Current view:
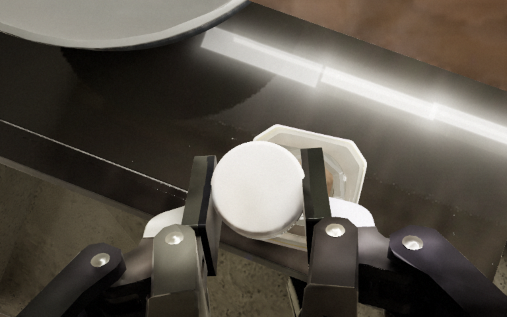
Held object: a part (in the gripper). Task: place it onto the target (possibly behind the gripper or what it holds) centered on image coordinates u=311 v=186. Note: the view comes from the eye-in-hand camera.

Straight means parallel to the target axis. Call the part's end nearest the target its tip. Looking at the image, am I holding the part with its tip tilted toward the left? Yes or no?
No
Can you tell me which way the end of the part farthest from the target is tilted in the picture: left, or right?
Left
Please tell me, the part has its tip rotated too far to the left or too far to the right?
Too far to the right.
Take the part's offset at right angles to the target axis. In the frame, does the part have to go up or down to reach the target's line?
It has to go up in the frame.
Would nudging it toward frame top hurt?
No
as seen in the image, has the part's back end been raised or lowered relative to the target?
it's been raised.
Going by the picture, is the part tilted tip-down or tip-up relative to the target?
tip-down
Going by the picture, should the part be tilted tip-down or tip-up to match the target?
tip-up
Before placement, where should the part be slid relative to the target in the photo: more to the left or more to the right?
It should be slid more to the right.
